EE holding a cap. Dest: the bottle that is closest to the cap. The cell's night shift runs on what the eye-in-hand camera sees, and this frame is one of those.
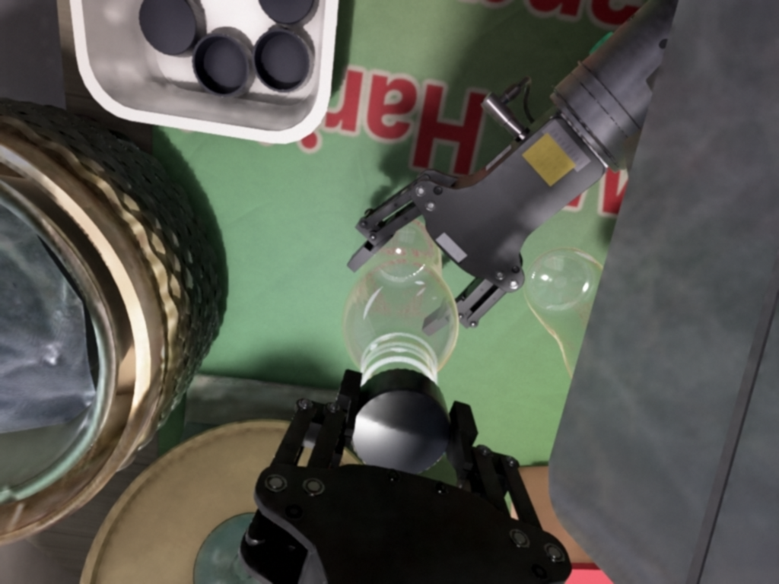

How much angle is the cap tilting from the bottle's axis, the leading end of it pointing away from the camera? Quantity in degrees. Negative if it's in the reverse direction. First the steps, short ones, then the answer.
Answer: If it were straight, the cap would be seen about 36° from end-on
It's seen about 30° from end-on
Its rear end leans 36 - 30 = 6° towards the camera, so its leading end points away from the camera
Final answer: +6

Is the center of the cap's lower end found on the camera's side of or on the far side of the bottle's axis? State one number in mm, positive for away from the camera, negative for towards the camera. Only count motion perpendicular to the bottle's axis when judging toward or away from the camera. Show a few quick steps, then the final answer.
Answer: Leading end at [399, 411], bottle at [398, 391]
Gap along the axis ≈ 5.9 mm
Pushed straight on, it lands at [399, 403]
Its miss has a component of 11.7 px away from the camera
Scale that way ≈ 1.93 px/mm
Offset = 11.7 / 1.93 = 6.1 mm
Final answer: +6.1

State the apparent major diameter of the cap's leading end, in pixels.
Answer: 94

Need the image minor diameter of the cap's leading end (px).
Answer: 83

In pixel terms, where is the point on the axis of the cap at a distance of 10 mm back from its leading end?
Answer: [400, 423]

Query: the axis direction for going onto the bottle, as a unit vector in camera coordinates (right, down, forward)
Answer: [0.03, -0.37, 0.93]

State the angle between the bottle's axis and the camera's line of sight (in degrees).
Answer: 34

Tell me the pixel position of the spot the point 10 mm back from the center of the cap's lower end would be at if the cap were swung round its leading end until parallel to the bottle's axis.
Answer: [399, 426]
